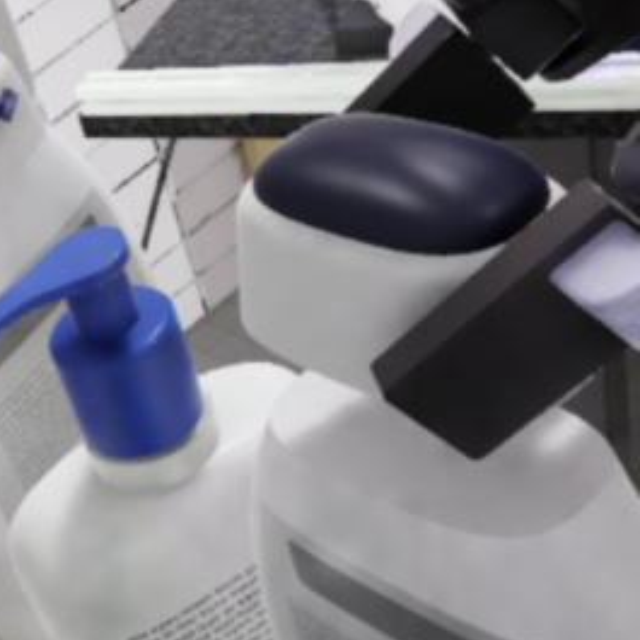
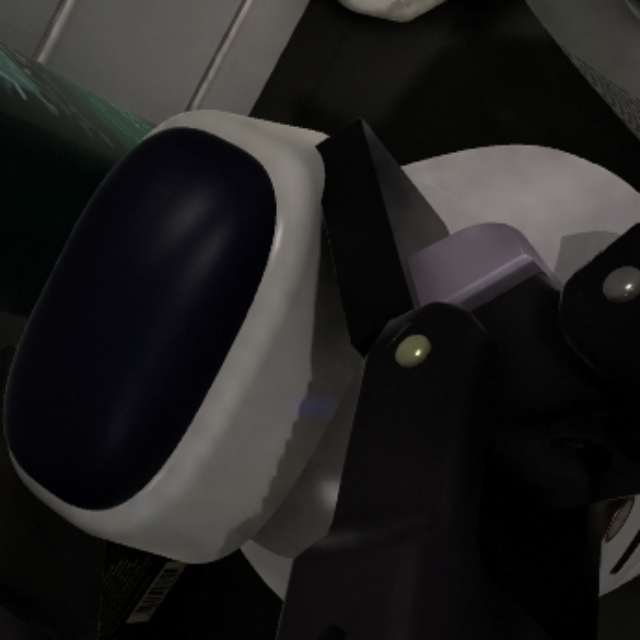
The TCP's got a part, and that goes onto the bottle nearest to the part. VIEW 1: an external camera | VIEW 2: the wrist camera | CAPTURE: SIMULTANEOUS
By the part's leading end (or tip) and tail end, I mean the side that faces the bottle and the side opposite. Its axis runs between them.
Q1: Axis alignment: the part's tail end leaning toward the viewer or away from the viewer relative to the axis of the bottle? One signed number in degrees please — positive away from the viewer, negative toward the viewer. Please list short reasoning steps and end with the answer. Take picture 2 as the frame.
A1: If it were straight, the part would be seen about 30° from end-on
It's seen about 28° from end-on
Its tail end leans 30 - 28 = 2° toward the viewer, so its leading end points away from the viewer
=> -2
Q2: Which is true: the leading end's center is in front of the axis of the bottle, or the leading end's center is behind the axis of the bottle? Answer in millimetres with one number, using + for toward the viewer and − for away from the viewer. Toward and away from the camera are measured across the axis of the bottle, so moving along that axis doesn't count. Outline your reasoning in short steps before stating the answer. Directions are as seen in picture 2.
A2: Picture 2: leading end at x=242, y=344, bottle at x=339, y=364
Picture 1: leading end at x=409, y=326, bottle at x=428, y=434
Let g be the gap along the axis, d the offset away from picture 2's camera, and s the offset downward in picture 2
s ≈ 1.2 mm
In picture 2 it looks 13.0 mm out along the axis: 0.44 g + 0.9 d - 0.01 s = 13.0
In picture 1 it looks 17.6 mm out along the axis: 0.72 g - 0.59 d - 0.37 s = 17.6
Solving: g = 26.4 mm, d = 1.6 mm
=> -1.6
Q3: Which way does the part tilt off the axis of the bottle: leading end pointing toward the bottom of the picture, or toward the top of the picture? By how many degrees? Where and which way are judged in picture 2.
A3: up, 1°
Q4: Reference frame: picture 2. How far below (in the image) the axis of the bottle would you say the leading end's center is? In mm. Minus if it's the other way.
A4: +1.2
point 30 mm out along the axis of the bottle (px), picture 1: x=404, y=301
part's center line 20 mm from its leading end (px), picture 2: x=165, y=325
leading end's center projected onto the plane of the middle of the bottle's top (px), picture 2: x=327, y=368
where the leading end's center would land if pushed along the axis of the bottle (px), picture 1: x=430, y=442
